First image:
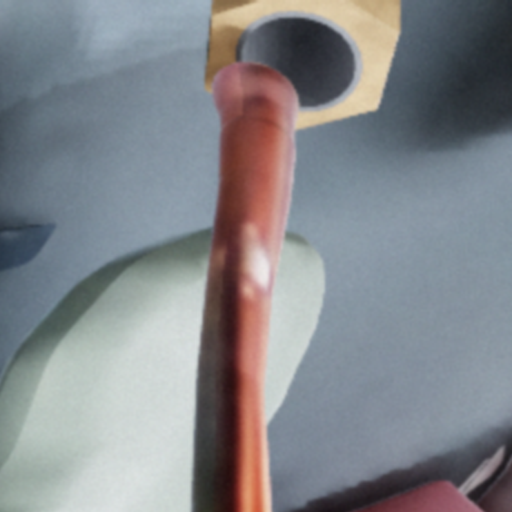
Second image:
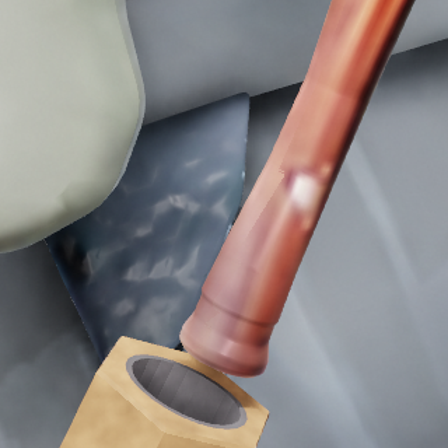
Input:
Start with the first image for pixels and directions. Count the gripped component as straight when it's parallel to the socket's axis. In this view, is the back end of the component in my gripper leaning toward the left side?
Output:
No
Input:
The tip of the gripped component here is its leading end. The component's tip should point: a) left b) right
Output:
b
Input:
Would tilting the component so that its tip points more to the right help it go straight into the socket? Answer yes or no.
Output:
yes
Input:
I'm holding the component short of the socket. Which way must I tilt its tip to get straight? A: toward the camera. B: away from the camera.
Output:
B
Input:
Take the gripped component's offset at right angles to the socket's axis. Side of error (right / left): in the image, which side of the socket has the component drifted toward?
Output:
Left
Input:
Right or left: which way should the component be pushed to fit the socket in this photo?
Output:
It should be pushed to the right.
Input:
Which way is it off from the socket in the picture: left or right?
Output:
Left
